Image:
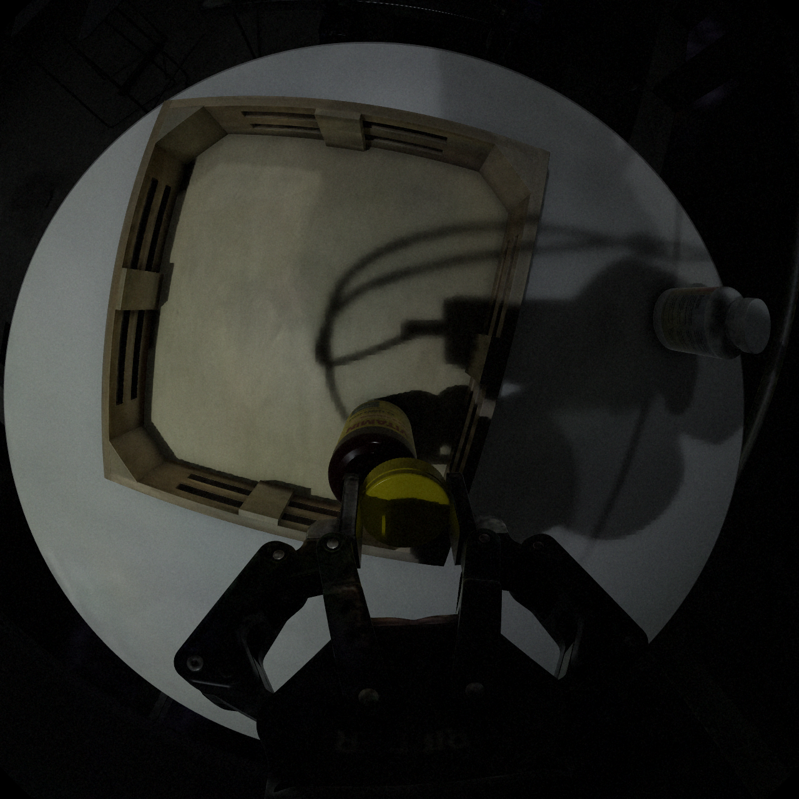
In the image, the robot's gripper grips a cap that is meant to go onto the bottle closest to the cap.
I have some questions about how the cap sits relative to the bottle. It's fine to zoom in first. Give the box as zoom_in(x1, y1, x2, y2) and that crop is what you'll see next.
zoom_in(310, 390, 540, 620)
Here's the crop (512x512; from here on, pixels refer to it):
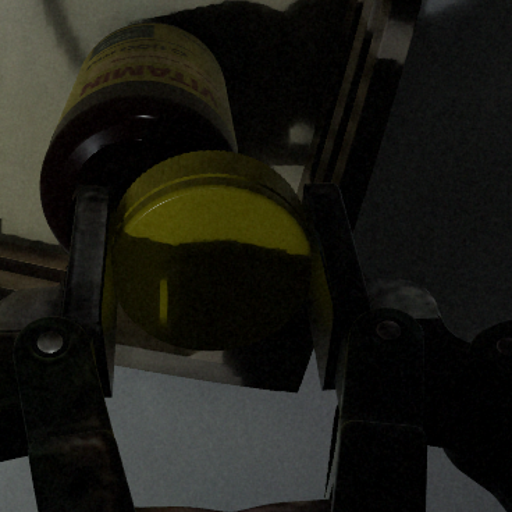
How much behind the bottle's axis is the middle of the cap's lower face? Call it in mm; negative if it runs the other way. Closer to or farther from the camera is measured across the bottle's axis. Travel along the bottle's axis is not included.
-7
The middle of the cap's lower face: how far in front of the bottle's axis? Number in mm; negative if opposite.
+7
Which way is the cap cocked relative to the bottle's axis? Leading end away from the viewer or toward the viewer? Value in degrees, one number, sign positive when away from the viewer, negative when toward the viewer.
-5
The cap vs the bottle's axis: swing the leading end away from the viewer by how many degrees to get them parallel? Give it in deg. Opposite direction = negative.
+5
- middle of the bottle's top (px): (136, 231)
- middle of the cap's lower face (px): (209, 236)
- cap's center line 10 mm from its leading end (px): (211, 263)
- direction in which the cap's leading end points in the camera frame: [-0.02, -0.29, 0.96]
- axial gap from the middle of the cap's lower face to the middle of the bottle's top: 15 mm
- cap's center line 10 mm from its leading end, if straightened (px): (211, 259)
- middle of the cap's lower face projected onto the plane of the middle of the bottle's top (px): (207, 206)
